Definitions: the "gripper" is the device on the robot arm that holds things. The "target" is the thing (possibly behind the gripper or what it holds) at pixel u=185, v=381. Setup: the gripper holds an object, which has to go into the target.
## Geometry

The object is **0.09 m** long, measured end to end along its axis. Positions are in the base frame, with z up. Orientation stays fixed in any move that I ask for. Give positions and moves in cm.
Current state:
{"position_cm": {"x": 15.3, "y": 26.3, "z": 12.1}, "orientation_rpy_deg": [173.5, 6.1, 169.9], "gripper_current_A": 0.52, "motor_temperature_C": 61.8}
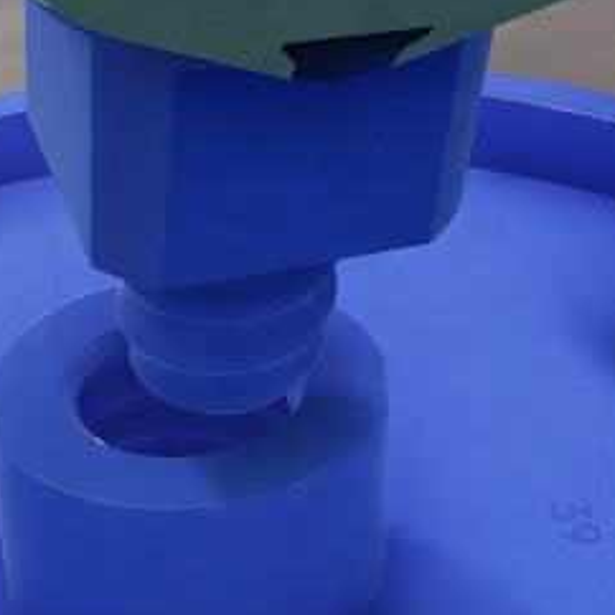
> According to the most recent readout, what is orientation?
[173.5, 6.1, 169.9]
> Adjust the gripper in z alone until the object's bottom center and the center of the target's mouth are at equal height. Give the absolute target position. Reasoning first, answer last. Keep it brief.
Now at {"x": 15.3, "y": 26.3, "z": 12.1}
Move by {"x": 0.0, "y": 0.0, "z": -0.4}
x: 15.3 + 0.0 = 15.3
y: 26.3 + 0.0 = 26.3
z: 12.1 - 0.4 = 11.7
Final answer: {"x": 15.3, "y": 26.3, "z": 11.7}
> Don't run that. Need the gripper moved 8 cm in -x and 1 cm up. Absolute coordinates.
{"x": 7.3, "y": 26.3, "z": 13.1}
